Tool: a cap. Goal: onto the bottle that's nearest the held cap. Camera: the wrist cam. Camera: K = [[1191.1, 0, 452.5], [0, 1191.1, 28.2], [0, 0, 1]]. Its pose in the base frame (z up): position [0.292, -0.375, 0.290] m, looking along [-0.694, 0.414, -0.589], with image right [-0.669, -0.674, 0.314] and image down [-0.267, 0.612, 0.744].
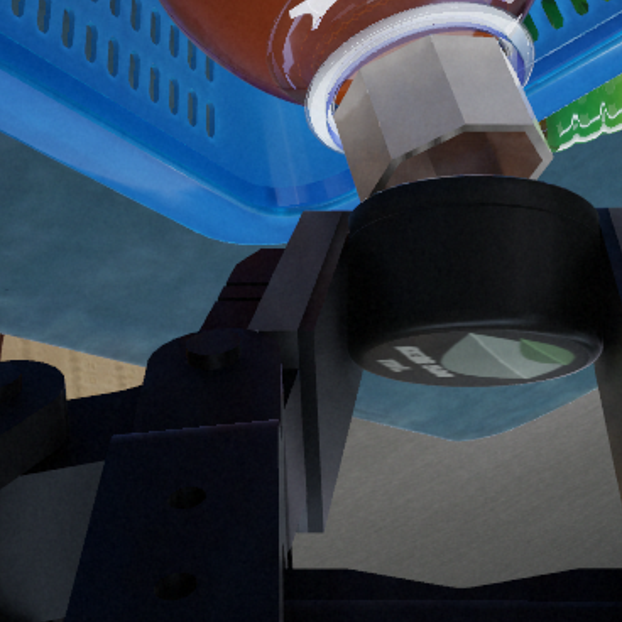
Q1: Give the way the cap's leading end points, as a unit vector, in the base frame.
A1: [-0.10, -0.33, -0.94]
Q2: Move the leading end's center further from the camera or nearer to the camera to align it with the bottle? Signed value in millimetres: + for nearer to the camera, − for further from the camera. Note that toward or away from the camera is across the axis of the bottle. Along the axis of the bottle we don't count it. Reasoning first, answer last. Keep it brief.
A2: Leading end at x=473, y=220, bottle at x=460, y=182
Gap along the axis ≈ 5.7 mm
Pushed straight on, it lands at x=458, y=182
Its miss has a component of 0.3 px nearer to the camera
Scale that way ≈ 3.91 px/mm
Offset = 0.3 / 3.91 = 0.1 mm
=> -0.1
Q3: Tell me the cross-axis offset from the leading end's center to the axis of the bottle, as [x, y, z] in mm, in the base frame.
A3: [-0.2, -0.1, 0.0]
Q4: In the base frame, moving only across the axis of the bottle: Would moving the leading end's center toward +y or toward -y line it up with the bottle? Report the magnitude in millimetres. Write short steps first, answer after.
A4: Move to the right ≈ 0.2 mm, along [-0.56, -0.83, 0.00]
Move further from the camera ≈ 0.1 mm, along [-0.83, 0.56, 0.00]
y: 0.2 × -0.83 + 0.1 × 0.56 = -0.1 mm
=> 0.1 mm -y
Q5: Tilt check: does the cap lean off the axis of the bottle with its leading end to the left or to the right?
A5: right
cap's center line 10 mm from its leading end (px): x=474, y=300
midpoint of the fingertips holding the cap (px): x=476, y=301
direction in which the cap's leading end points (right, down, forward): [-0.01, -0.87, 0.49]
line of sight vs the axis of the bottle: 61 degrees
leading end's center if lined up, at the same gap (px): x=474, y=220
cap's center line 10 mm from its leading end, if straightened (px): x=500, y=292
